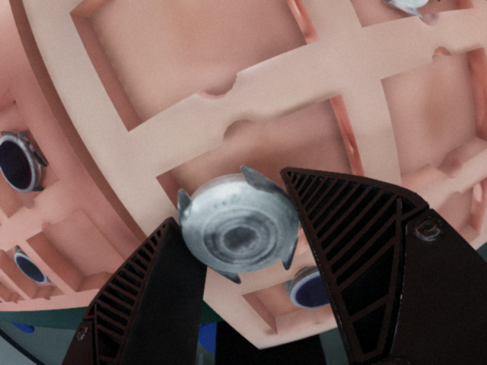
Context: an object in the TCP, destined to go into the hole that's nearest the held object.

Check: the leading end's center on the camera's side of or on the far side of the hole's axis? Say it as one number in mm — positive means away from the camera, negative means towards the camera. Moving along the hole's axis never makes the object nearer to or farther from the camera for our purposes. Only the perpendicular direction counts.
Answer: 1.0
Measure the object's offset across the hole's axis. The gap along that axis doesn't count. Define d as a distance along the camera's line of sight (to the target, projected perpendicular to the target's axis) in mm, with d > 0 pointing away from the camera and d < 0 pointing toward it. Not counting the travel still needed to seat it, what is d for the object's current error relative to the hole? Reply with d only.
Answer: 1.0
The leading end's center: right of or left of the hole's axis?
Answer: Left
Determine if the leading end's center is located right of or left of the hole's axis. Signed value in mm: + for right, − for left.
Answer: -14.9
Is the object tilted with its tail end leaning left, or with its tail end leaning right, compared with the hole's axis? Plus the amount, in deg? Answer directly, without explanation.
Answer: 0°
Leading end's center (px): (240, 221)
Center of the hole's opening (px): (274, 197)
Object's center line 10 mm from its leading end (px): (241, 239)
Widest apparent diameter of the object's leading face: 111 px
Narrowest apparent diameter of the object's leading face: 88 px
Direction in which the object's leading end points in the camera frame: [-0.04, -0.47, 0.88]
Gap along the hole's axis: 11.7 mm
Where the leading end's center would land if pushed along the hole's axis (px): (239, 205)
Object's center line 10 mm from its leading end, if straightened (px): (240, 238)
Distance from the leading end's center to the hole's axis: 14.9 mm
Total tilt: 2°
